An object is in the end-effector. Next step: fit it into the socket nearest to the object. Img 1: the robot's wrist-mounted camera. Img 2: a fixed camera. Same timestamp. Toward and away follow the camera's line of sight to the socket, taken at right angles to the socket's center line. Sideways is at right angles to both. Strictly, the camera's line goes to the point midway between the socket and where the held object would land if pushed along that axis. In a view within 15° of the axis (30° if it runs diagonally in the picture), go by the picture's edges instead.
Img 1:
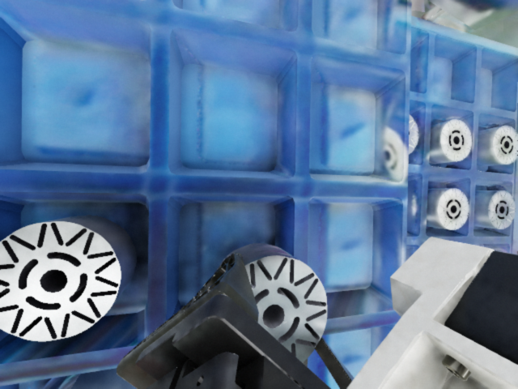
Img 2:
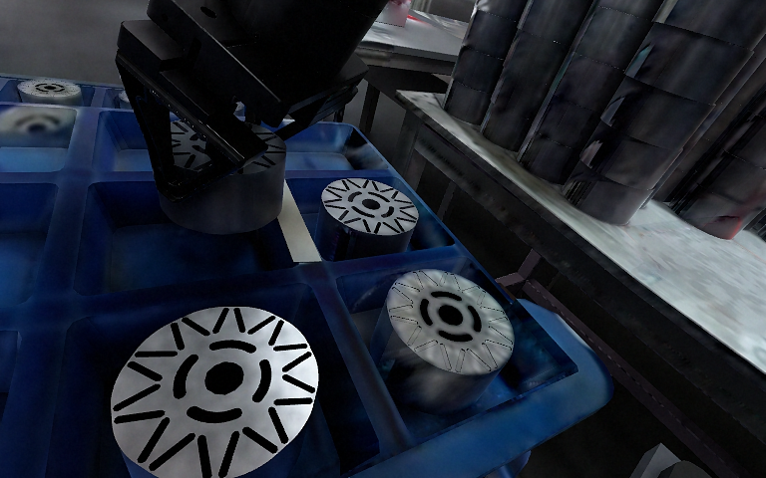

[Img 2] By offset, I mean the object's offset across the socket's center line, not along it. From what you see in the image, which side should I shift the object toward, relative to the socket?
The left
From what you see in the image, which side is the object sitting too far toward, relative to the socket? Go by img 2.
The right
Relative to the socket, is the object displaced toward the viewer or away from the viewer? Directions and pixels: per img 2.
Away from the viewer
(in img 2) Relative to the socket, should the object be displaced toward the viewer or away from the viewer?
Toward the viewer
